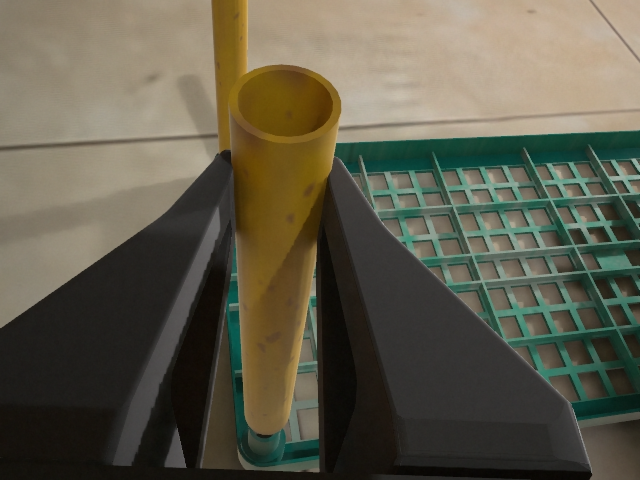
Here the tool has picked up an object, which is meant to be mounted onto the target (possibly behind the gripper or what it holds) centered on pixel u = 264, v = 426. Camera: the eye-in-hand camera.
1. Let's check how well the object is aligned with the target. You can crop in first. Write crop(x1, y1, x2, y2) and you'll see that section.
crop(180, 340, 320, 480)
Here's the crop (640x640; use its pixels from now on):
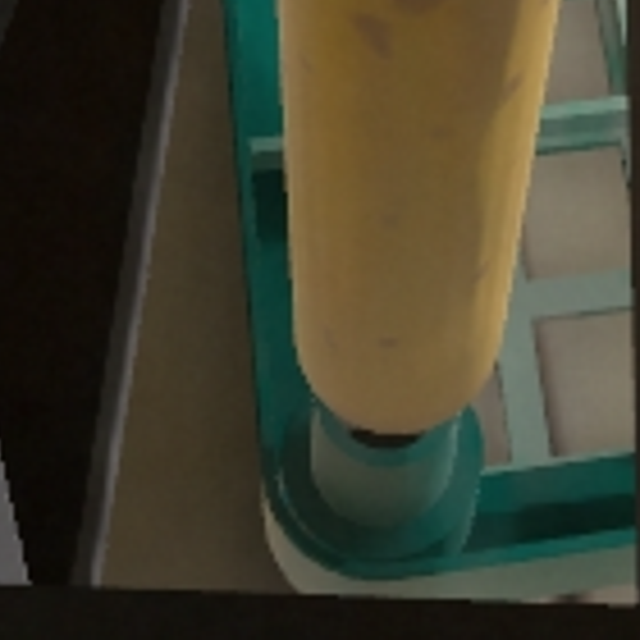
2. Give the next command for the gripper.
Shift the object 5 mm away from the camera. Then slide it straight on.
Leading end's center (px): (398, 328)
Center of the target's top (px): (388, 393)
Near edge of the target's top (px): (381, 468)
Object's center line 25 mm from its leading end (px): (404, 242)
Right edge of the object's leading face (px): (501, 336)
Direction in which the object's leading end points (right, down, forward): [-0.10, 0.55, 0.83]
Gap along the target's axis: 35 mm
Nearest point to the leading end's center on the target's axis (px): (399, 280)
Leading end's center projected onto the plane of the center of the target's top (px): (387, 437)
